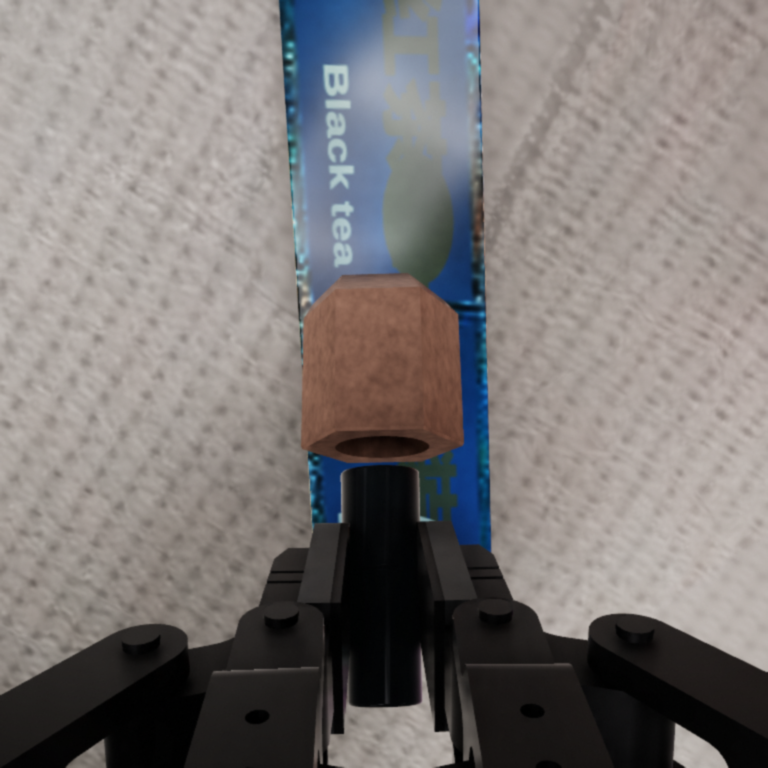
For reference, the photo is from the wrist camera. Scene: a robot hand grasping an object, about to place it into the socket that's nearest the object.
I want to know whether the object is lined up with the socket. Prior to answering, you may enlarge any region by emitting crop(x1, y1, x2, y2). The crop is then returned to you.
crop(190, 320, 590, 720)
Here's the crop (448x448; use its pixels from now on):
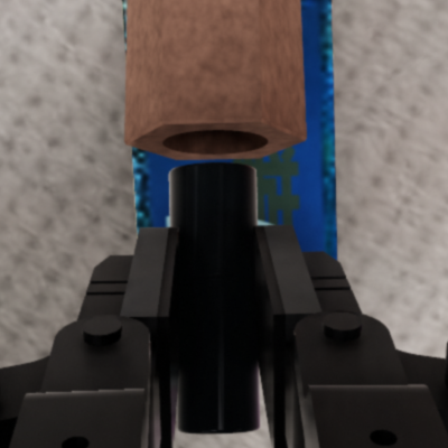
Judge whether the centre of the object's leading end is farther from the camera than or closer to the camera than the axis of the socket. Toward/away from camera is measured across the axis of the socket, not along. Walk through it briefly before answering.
Leading end at (212, 170), socket at (215, 142)
Gap along the axis ≈ 5.8 mm
Pushed straight in, it lands at (212, 139)
Its miss has a component of 3.1 px closer to the camera
Scale that way ≈ 1.25 px/mm
Offset = 3.1 / 1.25 = 2.5 mm
So: closer
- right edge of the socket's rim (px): (268, 142)
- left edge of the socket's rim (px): (162, 143)
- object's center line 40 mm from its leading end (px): (218, 404)
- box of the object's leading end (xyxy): [168, 161, 256, 178]
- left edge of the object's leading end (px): (168, 171)
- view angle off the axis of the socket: 77 deg
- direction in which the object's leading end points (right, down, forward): [-0.02, -0.95, 0.30]
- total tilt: 1 deg
